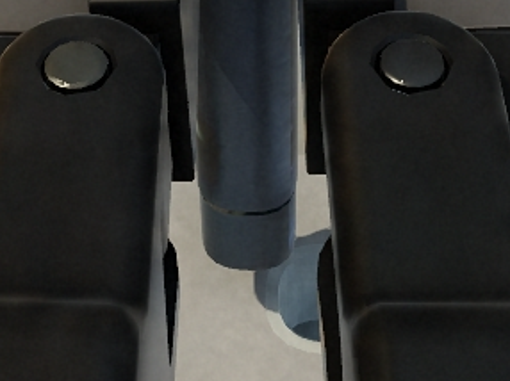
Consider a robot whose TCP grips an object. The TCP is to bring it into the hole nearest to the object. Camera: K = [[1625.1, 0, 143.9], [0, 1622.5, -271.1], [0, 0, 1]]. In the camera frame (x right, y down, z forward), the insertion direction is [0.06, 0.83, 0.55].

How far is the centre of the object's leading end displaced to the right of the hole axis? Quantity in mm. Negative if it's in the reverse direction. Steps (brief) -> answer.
Leading end at [248, 235], hole at [331, 297]
Gap along the axis ≈ 11.1 mm
Pushed straight in, it lands at [250, 296]
Its miss has a component of 80.5 px to the left
Scale that way ≈ 8.46 px/mm
Offset = 80.5 / 8.46 = 9.5 mm
So: -9.5

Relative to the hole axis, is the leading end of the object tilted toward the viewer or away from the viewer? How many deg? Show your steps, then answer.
If it were straight, the object would be seen about 39° from end-on
It's seen about 35° from end-on
Its back end leans 39 - 35 = 4° toward the viewer, so its leading end points away from the viewer
So: 4° away

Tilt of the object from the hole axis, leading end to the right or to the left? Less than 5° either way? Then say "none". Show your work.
Leading end at [248, 235]
30 mm back along its center line: [244, 62]
If it were straight, that would be at [242, 46]
The difference has a component of 2.2 px to the right
At about 9.59 px/mm, that's 2.2 / 9.59 = 0.2 mm
Its back end leans asin(0.2 / 30) = 0° that way
So: none

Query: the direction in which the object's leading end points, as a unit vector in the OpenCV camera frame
[0.05, 0.79, 0.61]

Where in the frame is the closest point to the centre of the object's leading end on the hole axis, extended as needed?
[331, 235]
